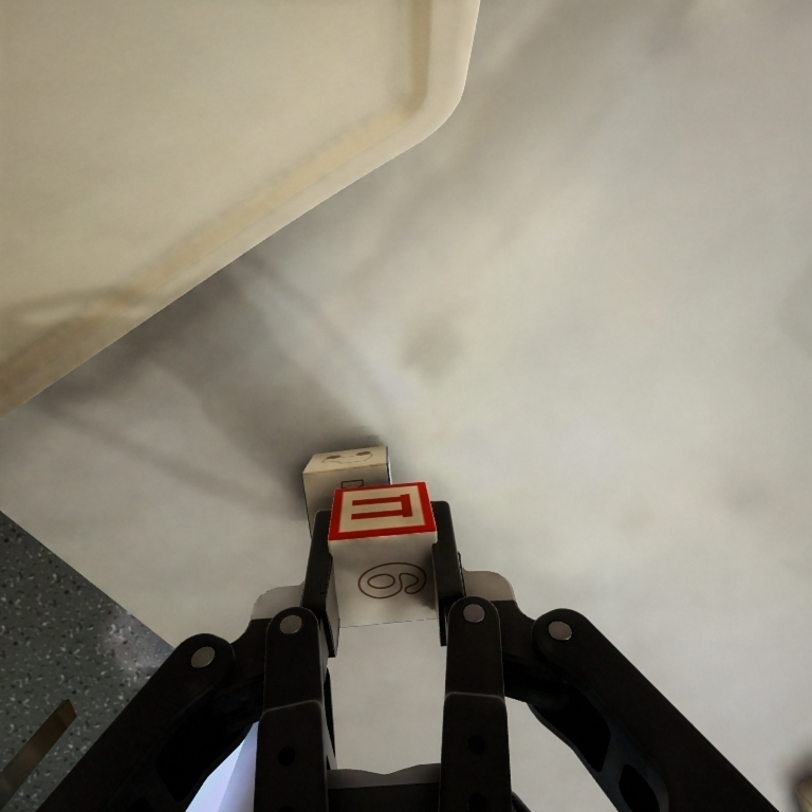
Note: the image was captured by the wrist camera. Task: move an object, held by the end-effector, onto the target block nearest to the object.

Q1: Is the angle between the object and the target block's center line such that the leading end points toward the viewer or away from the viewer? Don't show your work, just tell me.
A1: toward
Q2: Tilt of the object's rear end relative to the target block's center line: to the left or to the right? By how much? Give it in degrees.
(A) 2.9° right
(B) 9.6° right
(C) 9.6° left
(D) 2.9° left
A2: A
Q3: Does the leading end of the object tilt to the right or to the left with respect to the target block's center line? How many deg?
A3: left, 2.9°
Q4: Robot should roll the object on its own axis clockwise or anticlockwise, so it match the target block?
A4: anticlockwise
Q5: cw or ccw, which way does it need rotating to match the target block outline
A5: ccw
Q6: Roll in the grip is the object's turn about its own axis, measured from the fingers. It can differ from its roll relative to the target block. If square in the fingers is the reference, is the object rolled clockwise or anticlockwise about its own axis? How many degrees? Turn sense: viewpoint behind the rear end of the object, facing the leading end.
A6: anticlockwise, 0.2°
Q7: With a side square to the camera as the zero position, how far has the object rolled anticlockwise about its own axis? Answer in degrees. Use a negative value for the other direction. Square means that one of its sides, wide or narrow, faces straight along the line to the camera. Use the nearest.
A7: 1.8
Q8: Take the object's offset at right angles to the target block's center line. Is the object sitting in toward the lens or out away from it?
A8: out
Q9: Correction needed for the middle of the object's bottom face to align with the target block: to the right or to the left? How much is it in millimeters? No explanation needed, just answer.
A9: left, 11.9 mm
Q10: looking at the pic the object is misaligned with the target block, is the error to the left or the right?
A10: to the right
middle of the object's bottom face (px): x=383, y=524
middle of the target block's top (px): x=349, y=510
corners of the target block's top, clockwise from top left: x=300, y=472, x=388, y=462, x=398, y=546, x=312, y=557
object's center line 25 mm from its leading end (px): x=385, y=570
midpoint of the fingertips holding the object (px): x=385, y=525
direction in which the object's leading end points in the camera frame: [-0.07, -0.31, 0.95]
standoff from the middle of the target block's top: 6.0 mm
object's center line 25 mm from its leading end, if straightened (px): x=383, y=555
